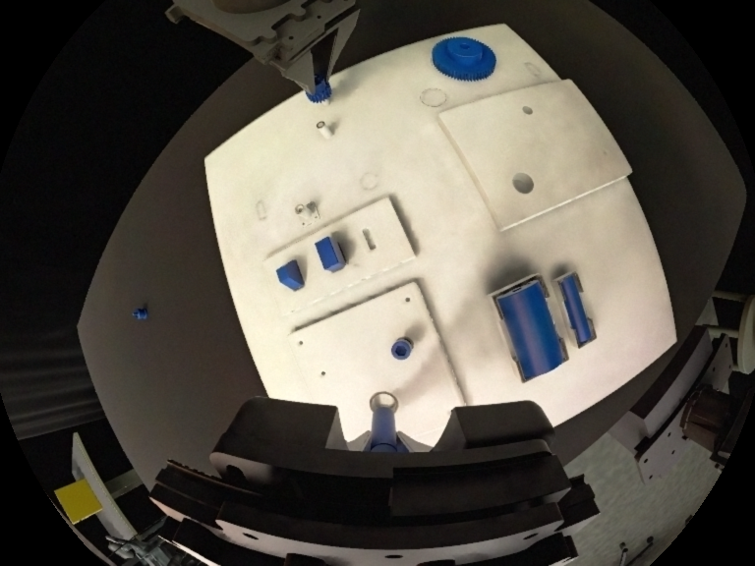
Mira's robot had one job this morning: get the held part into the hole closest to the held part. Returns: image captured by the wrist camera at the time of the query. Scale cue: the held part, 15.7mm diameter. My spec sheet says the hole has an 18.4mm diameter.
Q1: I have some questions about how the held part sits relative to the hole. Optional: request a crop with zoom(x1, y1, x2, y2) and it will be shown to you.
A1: zoom(340, 370, 440, 470)
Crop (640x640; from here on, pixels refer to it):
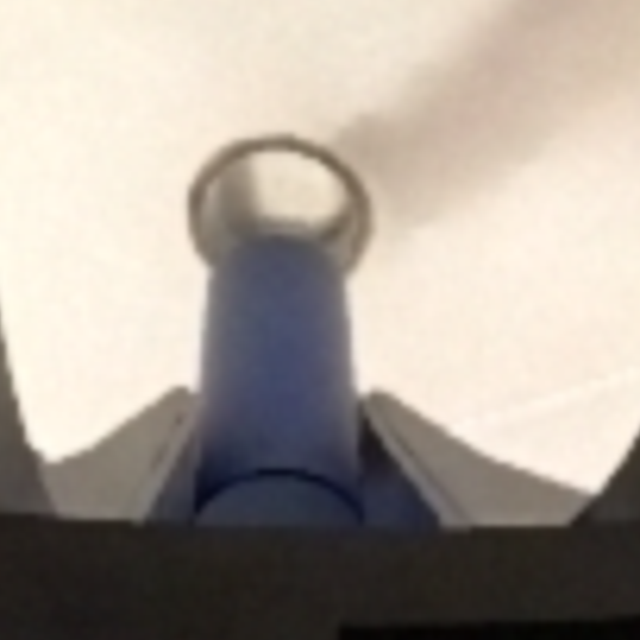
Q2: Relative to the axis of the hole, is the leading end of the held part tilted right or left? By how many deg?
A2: left, 10 degrees
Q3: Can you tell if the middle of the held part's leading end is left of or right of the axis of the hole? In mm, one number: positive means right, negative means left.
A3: 2.9
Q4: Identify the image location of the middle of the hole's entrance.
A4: (280, 221)
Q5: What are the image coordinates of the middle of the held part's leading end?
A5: (276, 296)
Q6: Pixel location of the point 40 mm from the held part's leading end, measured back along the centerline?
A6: (277, 489)
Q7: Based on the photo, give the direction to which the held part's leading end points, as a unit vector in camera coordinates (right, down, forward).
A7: [0.02, 0.03, 1.00]
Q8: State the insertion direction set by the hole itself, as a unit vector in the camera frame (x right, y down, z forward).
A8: [0.19, 0.04, 0.98]
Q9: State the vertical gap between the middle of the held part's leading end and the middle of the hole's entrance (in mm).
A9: 15.9 mm
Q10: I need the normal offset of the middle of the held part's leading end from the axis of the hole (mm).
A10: 3.1 mm
